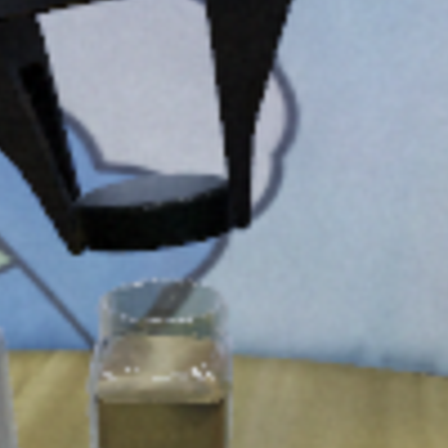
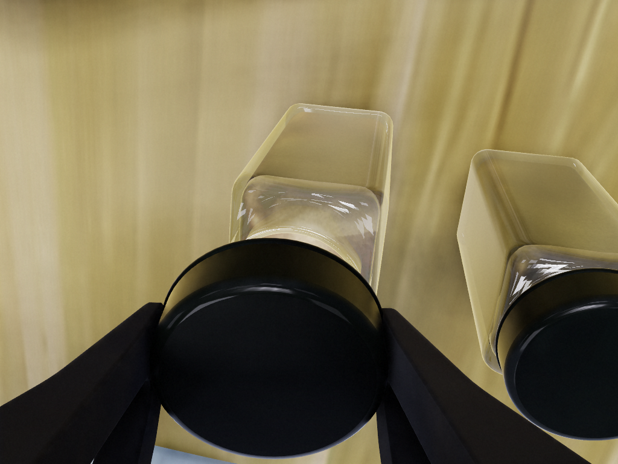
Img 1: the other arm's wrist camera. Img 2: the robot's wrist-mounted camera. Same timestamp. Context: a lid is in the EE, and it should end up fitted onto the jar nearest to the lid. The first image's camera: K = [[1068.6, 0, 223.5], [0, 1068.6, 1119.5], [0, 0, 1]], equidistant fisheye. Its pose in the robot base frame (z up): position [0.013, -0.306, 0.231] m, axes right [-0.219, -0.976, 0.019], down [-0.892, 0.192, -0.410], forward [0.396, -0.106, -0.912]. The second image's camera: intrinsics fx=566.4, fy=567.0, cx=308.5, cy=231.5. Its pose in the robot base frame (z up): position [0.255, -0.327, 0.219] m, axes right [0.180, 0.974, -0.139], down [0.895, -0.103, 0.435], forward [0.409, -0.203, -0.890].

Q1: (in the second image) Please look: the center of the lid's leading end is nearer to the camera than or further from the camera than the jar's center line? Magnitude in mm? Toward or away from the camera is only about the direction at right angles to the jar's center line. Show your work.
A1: The second image: leading end at (273, 332), jar at (291, 294)
The first image: leading end at (158, 231), jar at (161, 298)
Let g be the gap along the axis, d the offset away from the second image's camera, and s the offset to the right in the second image
s ≈ -1.3 mm
In the second image it looks 8.2 mm out along the axis: 0.55 g + 0.83 d + 0.01 s = 8.2
In the first image it looks 20.5 mm out along the axis: 0.93 g + 0.36 d + 0.11 s = 20.5
Solving: g = 24.7 mm, d = -6.5 mm
Answer: nearer, 6.5 mm
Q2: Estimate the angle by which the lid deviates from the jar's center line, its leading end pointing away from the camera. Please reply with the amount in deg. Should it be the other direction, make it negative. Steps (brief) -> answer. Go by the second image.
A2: Leading end at (273, 332)
10 mm back along its center line: (269, 368)
If it were straight, that would be at (262, 365)
The difference has a component of 1.1 px further from the camera
At about 4.29 px/mm, that's 1.1 / 4.29 = 0.3 mm
Its tail end leans asin(0.3 / 10) = 2° that way, so its leading end points nearer to the camera
Answer: -2
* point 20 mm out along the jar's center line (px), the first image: (160, 239)
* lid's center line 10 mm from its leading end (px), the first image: (153, 199)
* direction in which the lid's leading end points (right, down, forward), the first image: [0.10, 0.46, 0.88]
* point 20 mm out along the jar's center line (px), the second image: (276, 345)
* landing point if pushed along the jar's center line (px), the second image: (294, 270)
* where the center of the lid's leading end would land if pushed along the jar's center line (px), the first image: (159, 306)
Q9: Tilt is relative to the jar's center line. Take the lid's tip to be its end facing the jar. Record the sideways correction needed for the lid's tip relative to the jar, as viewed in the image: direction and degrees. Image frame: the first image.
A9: Left, 7°
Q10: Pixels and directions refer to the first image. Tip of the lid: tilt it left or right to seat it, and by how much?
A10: Left by 7°
